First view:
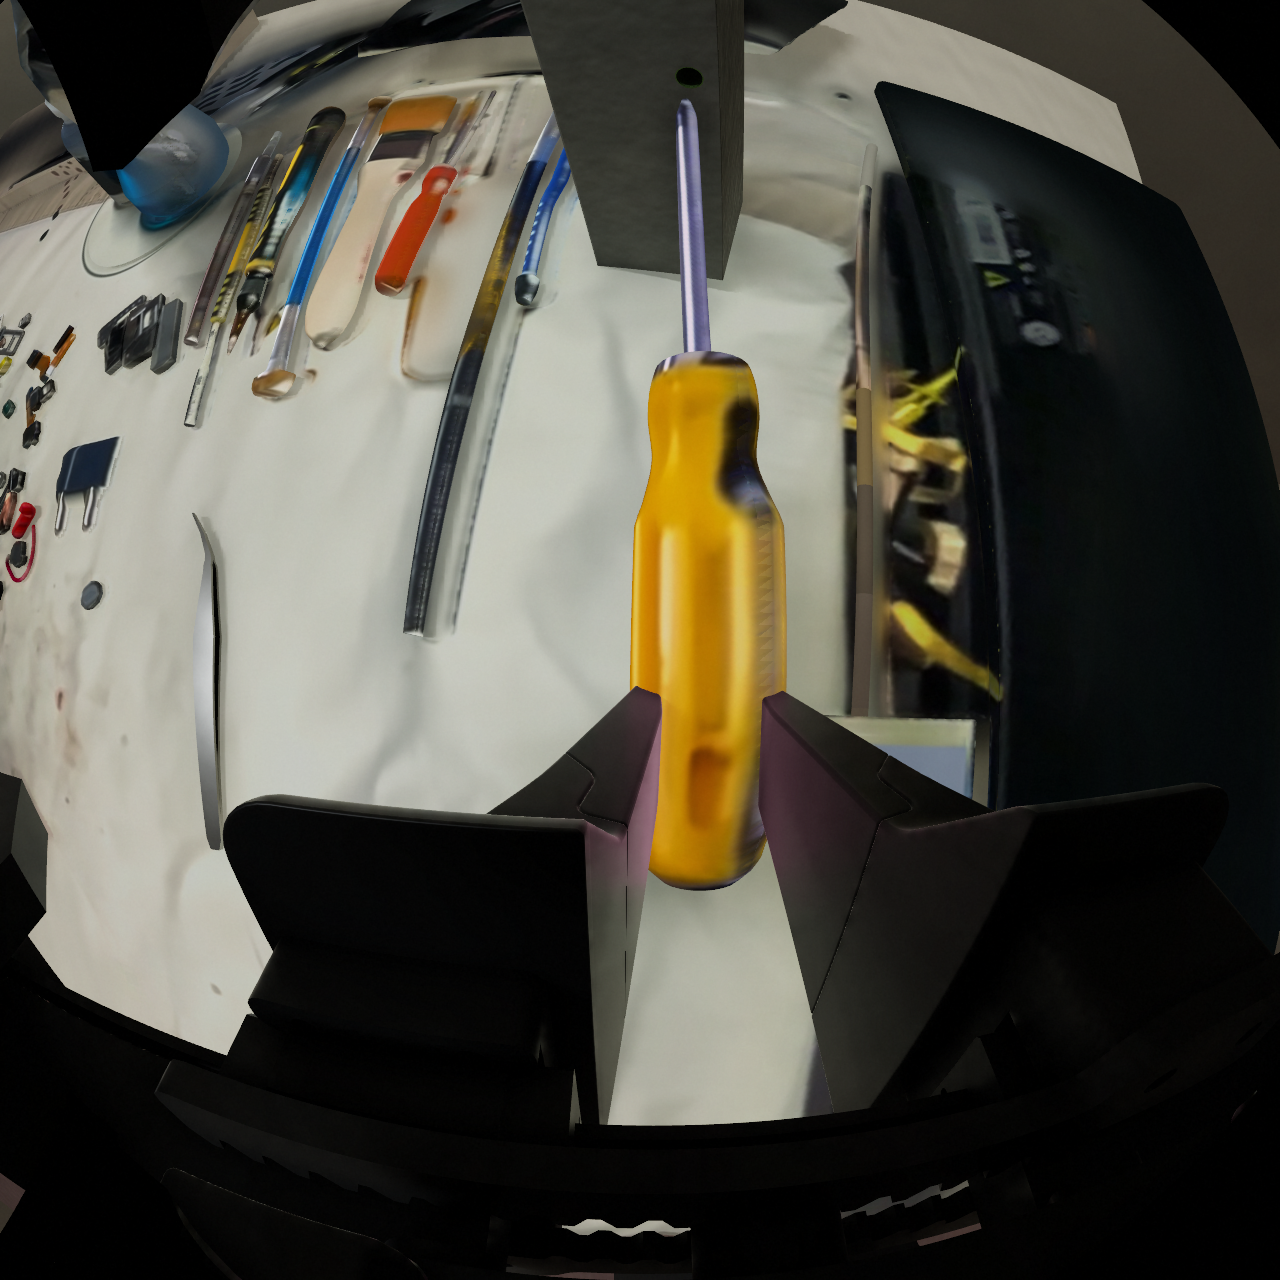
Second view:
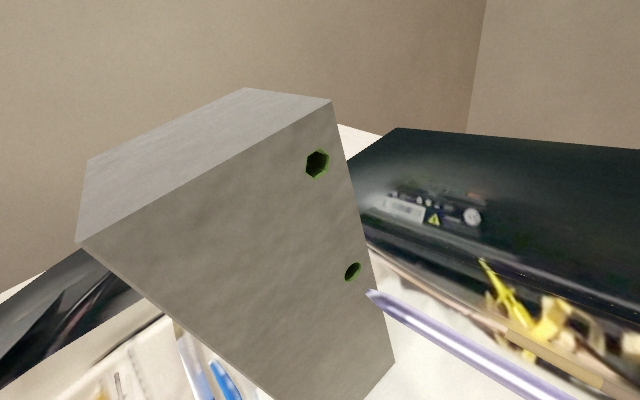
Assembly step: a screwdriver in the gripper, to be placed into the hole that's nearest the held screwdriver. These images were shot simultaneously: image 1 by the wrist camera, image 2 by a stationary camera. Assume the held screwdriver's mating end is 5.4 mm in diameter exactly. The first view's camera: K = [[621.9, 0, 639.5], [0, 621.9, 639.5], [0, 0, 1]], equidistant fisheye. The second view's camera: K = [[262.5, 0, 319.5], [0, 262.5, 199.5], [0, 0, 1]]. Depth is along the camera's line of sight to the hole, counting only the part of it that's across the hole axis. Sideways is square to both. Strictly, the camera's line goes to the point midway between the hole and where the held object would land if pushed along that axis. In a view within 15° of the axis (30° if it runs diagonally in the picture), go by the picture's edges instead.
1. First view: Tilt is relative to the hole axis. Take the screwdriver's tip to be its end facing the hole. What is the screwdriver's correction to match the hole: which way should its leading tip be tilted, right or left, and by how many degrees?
Right, 14 degrees
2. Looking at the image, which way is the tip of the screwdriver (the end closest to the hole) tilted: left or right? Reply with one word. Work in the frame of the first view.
left
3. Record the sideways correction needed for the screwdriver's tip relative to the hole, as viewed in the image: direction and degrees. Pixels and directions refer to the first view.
Right, 14°
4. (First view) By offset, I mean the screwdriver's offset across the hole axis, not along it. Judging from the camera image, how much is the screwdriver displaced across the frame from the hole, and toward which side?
1.4 mm toward the right
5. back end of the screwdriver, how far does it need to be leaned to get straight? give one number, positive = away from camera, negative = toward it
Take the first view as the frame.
-2°
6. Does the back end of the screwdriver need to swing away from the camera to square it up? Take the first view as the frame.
No
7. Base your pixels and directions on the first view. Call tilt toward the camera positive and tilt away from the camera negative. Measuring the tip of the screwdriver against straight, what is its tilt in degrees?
+2°
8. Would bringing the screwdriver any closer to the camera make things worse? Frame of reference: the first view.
No
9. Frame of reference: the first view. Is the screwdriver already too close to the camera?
No
